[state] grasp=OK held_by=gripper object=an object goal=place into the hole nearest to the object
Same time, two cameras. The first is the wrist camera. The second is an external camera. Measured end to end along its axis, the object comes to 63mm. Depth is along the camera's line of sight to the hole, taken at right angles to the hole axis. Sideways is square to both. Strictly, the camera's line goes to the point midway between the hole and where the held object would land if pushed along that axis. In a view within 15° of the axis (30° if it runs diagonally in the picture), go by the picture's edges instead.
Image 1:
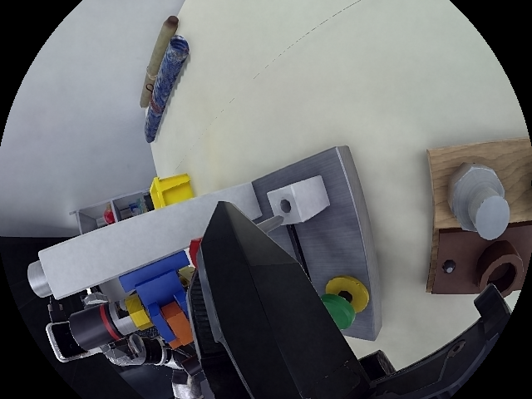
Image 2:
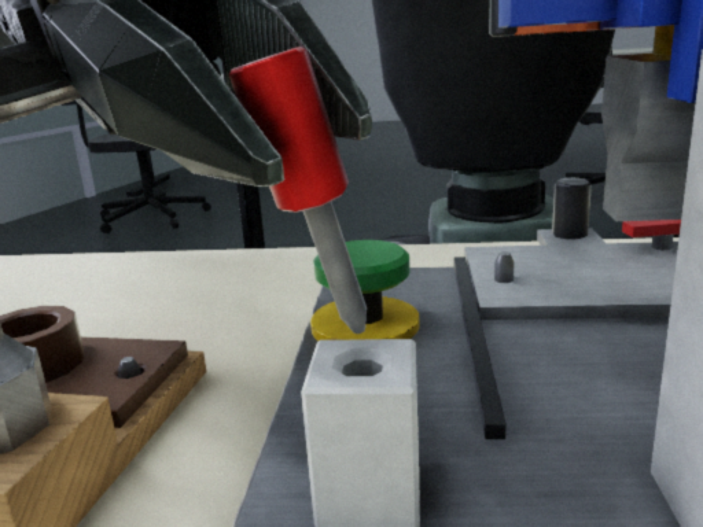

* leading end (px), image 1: (282, 218)
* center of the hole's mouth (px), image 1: (283, 207)
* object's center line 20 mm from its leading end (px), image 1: (264, 227)
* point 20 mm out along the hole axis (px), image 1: (260, 217)
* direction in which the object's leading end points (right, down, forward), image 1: [0.56, -0.17, 0.81]
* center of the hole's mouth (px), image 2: (361, 361)
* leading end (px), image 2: (360, 331)
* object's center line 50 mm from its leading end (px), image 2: (288, 121)
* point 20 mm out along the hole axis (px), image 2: (356, 278)
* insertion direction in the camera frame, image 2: [0.06, 0.94, 0.33]
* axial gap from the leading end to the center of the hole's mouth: 4.6 mm
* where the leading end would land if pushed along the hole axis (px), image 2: (361, 349)
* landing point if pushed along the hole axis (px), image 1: (287, 215)

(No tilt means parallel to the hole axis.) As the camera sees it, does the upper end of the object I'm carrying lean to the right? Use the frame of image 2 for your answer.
No

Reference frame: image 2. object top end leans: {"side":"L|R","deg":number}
{"side":"L","deg":14}

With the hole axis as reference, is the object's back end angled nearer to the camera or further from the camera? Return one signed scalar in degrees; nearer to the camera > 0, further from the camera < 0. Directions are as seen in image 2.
2

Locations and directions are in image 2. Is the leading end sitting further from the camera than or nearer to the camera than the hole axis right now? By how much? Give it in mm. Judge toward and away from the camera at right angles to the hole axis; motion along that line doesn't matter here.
further, 6.0 mm

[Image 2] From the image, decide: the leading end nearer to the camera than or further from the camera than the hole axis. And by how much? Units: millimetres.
further, 6.0 mm
